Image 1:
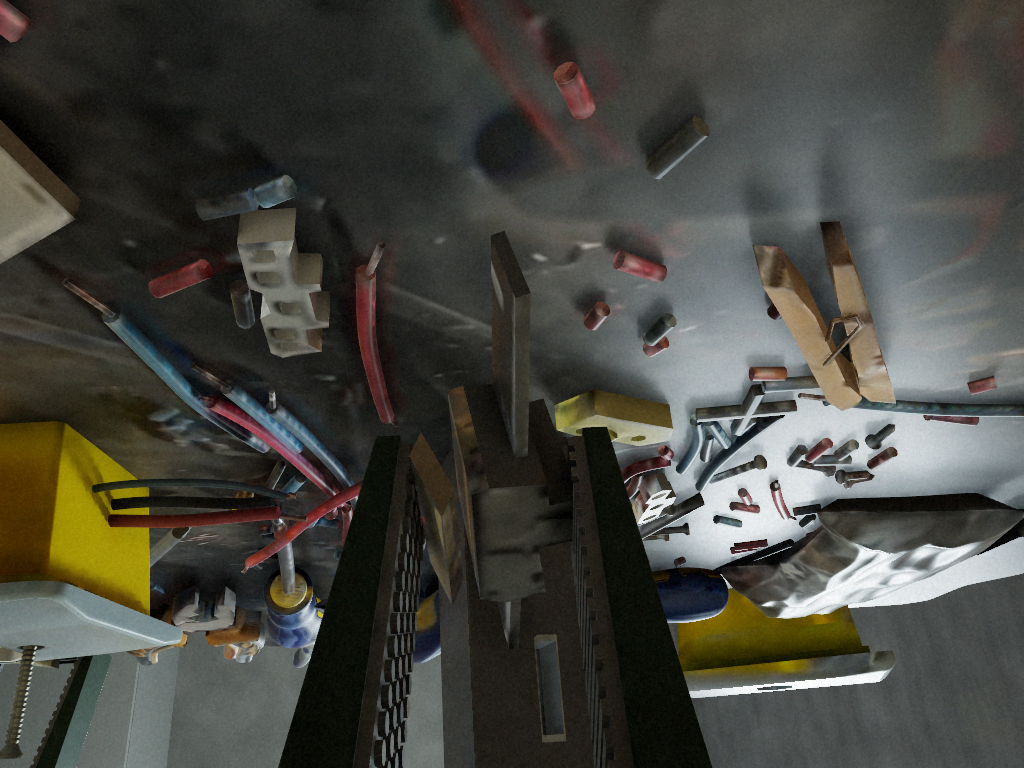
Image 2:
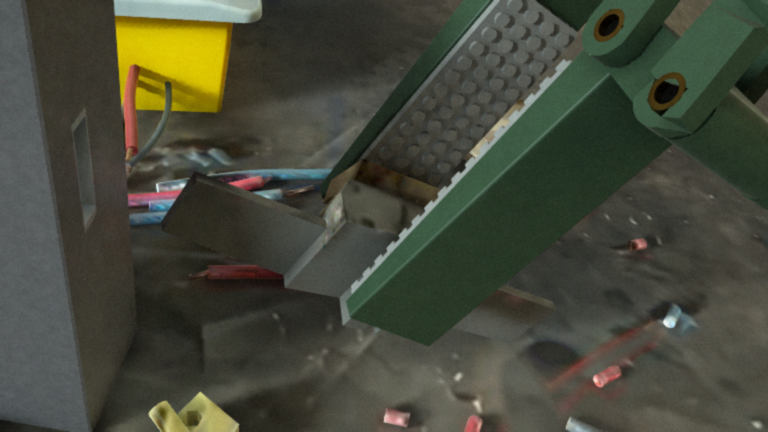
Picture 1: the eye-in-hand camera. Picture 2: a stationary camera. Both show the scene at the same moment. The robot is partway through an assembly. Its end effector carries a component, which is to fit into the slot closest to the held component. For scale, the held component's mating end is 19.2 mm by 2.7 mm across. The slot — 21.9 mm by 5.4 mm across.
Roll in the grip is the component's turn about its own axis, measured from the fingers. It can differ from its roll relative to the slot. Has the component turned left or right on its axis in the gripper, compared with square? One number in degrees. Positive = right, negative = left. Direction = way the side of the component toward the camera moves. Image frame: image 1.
11
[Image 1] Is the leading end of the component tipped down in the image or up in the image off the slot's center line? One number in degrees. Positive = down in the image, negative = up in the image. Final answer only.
27
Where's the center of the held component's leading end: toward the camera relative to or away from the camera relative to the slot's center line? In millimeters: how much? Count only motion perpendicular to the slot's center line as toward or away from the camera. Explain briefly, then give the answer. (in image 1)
Image 1: leading end at (505, 614), slot at (549, 686)
Image 2: leading end at (176, 201), slot at (85, 172)
Let g be the gap along the axis, d the offset away from image 1's camera, and s the offset downward in image 1
s ≈ -19.7 mm
In image 1 it looks -5.0 mm out along the axis: 0.32 g + 0.94 d + 0.14 s = -5.0
In image 2 it looks 18.5 mm out along the axis: 0.95 g - 0.14 d - 0.29 s = 18.5
Solving: g = 12.5 mm, d = -6.6 mm
=> Toward, 6.6 mm
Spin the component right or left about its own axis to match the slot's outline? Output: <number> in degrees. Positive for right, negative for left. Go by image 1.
-5
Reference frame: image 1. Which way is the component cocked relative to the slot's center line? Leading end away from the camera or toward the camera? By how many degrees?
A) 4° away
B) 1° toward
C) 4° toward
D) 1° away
A
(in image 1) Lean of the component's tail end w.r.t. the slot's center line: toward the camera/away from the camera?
Toward
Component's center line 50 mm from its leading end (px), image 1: (502, 472)
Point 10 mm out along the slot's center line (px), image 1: (562, 682)
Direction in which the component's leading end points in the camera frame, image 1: [0.01, 0.75, 0.66]
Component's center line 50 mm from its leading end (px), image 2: (376, 268)
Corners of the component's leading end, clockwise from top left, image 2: (194, 170), (193, 179), (159, 230), (160, 222)
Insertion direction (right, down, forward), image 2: [-0.98, -0.18, -0.04]
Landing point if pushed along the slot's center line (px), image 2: (116, 190)
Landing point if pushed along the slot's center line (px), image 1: (492, 623)
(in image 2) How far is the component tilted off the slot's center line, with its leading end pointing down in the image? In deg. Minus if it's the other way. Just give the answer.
-8
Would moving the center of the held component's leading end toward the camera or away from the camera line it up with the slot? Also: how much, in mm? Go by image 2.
Toward, 20.7 mm
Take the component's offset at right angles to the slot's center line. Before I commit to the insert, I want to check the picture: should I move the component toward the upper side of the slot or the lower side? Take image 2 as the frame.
Move it toward the upper side in the picture.
